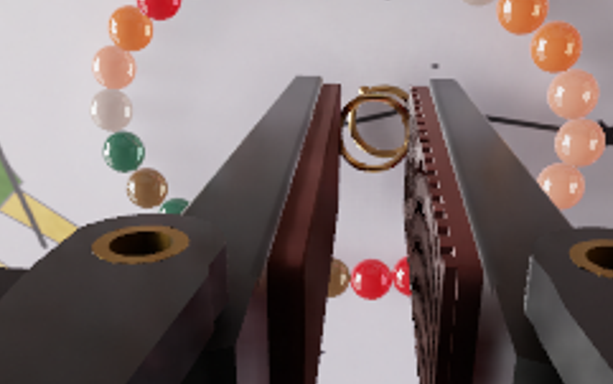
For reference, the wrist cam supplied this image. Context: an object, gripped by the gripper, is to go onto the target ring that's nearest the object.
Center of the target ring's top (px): (381, 121)
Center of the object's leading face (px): (375, 132)
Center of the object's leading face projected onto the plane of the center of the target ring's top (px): (383, 121)

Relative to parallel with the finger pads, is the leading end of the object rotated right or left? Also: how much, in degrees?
Can't tell exactly from this view: somewhere between 7° left and 34° right. A closer look or another angle would help.

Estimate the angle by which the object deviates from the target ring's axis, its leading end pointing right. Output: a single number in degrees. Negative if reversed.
-10
